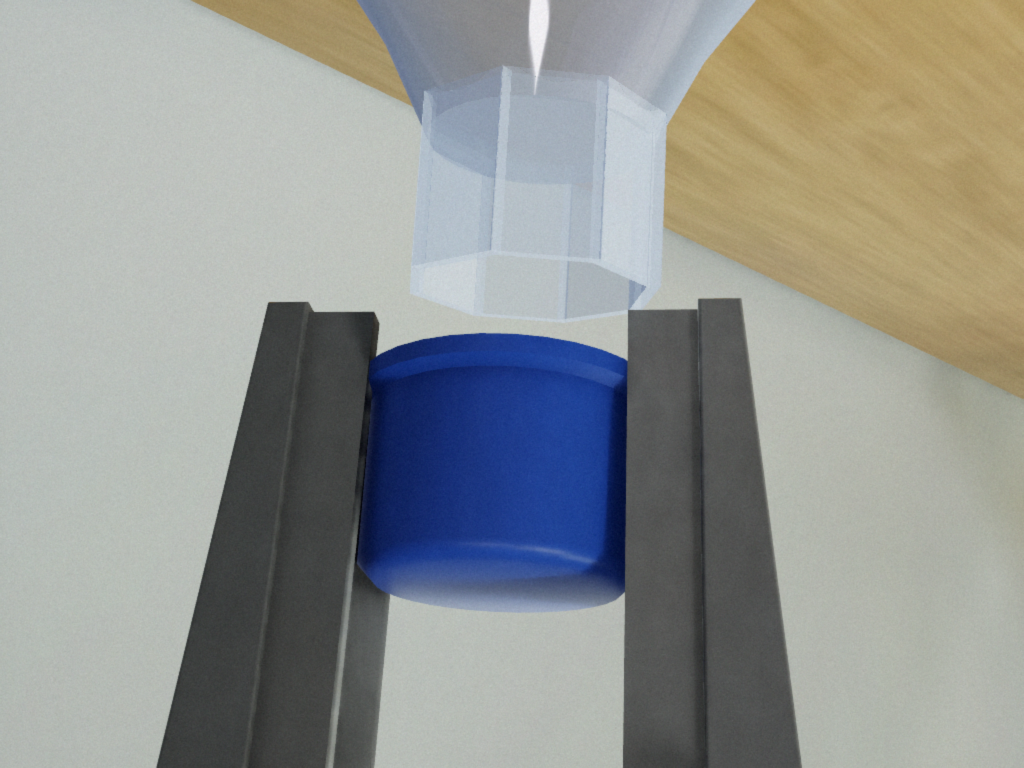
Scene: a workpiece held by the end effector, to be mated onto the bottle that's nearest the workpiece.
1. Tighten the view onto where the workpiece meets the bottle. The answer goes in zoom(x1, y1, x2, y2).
zoom(250, 160, 800, 710)
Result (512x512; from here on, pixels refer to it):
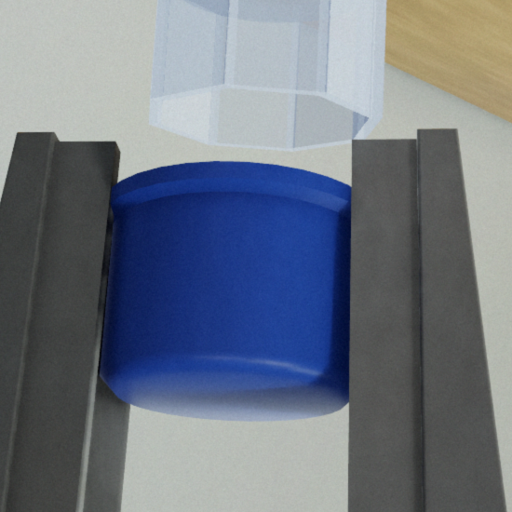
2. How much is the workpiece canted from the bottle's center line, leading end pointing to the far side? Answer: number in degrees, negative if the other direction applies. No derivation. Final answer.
10
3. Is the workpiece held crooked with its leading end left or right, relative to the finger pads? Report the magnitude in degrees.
0 degrees
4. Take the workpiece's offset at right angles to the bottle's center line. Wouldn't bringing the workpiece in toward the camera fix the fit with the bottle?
Yes
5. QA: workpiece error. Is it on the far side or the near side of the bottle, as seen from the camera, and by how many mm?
Far side, 12 mm
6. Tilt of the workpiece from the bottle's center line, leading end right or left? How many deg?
1 degree left
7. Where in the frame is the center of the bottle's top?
(261, 121)
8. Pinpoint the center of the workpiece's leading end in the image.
(239, 215)
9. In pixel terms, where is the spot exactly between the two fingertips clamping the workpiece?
(241, 186)
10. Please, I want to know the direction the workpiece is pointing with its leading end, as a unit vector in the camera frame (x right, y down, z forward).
[0.04, -0.93, 0.36]
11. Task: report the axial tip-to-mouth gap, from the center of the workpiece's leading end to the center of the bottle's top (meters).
0.009
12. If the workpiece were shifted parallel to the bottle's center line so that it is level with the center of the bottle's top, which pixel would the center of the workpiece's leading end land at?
(243, 146)
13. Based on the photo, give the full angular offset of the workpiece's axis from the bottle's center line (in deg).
10
